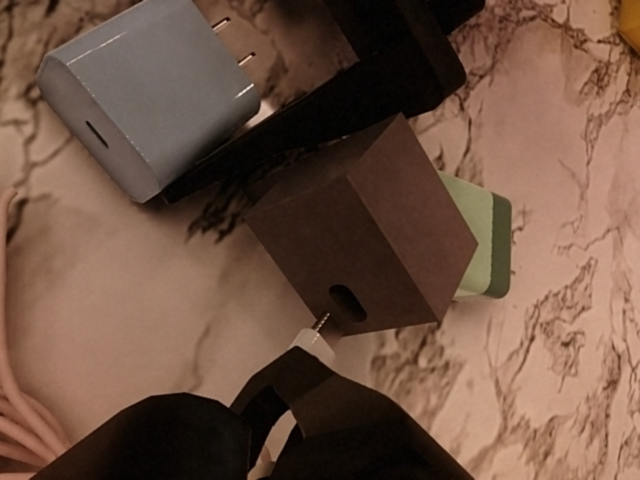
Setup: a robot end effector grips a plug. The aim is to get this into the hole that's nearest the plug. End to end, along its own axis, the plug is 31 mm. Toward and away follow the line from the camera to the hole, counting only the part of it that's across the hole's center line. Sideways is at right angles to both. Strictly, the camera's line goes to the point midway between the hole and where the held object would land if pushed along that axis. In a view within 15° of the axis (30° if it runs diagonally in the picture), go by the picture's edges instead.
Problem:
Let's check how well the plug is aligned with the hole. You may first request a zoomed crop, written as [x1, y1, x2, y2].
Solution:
[300, 260, 420, 380]
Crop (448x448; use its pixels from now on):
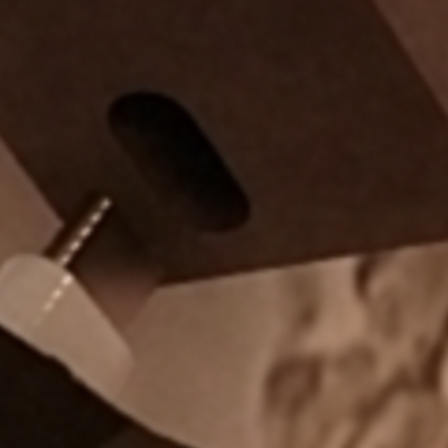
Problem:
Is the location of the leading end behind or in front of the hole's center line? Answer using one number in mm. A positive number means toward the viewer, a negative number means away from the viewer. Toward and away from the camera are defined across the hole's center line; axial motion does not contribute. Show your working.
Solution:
Leading end at (125, 234), hole at (178, 163)
Gap along the axis ≈ 1.4 mm
Pushed straight in, it lands at (134, 220)
Its miss has a component of 71.6 px away from the viewer
Scale that way ≈ 9.42 px/mm
Offset = 71.6 / 9.42 = 7.6 mm
Answer: -7.6
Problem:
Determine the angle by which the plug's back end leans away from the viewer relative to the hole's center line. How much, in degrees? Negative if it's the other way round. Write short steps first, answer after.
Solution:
If it were straight, the plug would be seen about 53° from end-on
It's seen about 58° from end-on
Its back end leans 58 - 53 = 5° away from the viewer, so its leading end points toward the viewer
Answer: 5
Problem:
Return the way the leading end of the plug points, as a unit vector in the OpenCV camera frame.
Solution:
[0.50, -0.62, 0.61]
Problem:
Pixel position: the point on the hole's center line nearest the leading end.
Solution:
(168, 177)
